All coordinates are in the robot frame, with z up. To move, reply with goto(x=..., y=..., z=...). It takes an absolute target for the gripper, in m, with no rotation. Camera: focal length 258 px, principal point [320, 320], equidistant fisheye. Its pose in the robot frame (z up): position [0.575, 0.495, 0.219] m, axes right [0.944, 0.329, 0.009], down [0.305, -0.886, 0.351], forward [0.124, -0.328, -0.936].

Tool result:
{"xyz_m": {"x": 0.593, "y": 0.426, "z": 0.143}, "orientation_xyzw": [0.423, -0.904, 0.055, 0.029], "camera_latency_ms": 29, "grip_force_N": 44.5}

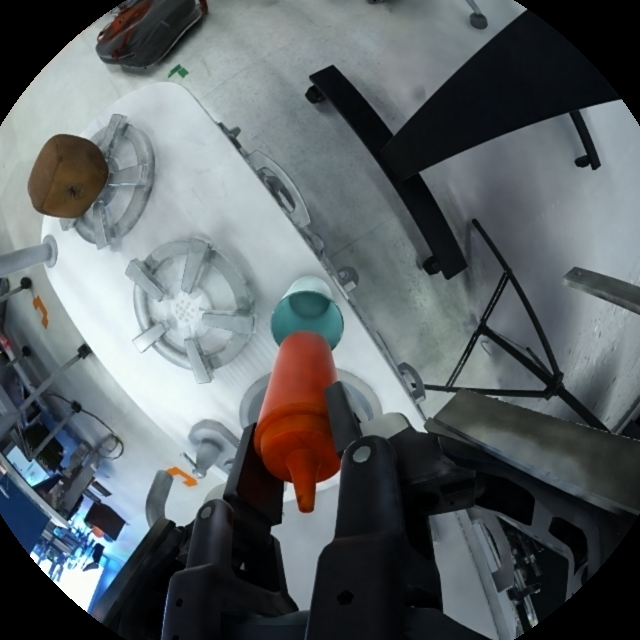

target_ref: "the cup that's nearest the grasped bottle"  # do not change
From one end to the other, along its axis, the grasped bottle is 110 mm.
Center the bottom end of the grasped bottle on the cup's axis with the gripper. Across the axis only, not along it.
goto(x=0.589, y=0.442, z=0.143)
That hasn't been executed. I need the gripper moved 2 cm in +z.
goto(x=0.593, y=0.426, z=0.163)
